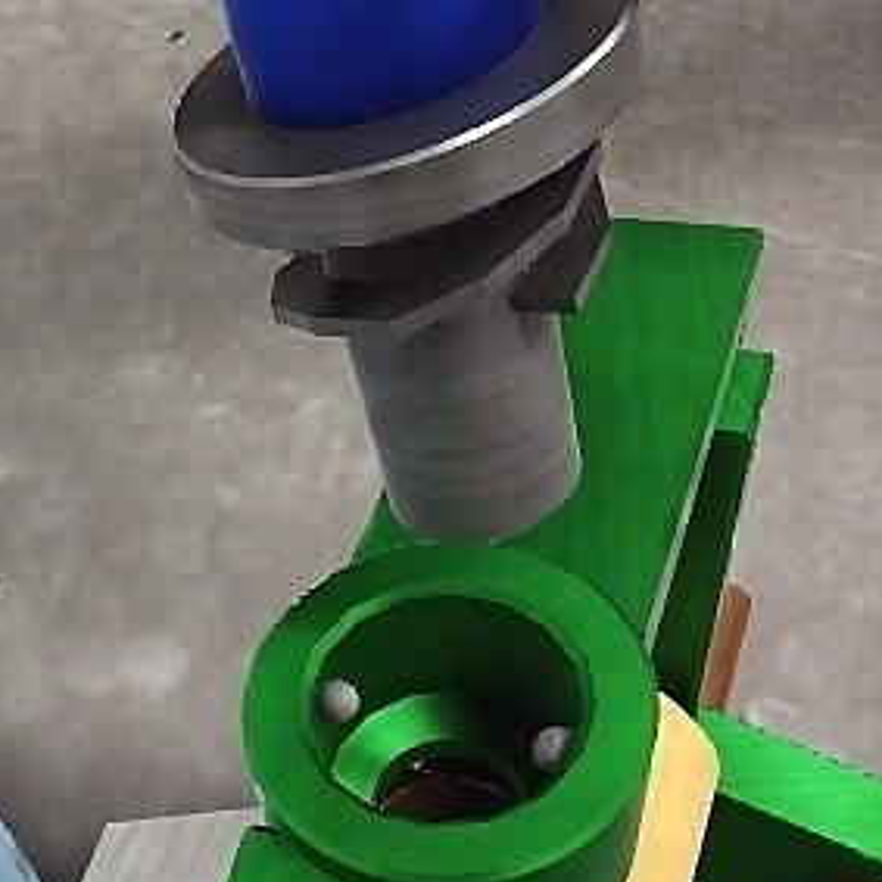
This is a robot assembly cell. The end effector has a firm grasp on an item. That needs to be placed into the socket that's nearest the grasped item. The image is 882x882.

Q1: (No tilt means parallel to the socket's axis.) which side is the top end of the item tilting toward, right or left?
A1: left
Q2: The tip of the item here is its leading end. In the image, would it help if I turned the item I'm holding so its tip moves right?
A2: No
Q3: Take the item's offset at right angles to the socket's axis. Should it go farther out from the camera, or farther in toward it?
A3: Farther in toward the camera, 5 mm.
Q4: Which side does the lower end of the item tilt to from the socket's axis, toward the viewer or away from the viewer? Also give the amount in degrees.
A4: 12° toward
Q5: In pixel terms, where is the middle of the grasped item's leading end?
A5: x=487, y=498
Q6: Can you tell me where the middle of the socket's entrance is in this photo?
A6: x=442, y=698
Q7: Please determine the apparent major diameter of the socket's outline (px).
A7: 282
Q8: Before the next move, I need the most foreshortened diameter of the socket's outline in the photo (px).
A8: 230
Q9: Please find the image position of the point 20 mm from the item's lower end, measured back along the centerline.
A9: x=428, y=227
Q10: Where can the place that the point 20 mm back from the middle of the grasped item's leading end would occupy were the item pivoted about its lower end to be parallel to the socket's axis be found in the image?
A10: x=484, y=262
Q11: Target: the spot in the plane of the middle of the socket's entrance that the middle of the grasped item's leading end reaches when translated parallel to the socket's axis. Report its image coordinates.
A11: x=489, y=642
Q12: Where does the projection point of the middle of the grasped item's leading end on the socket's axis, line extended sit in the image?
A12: x=434, y=561
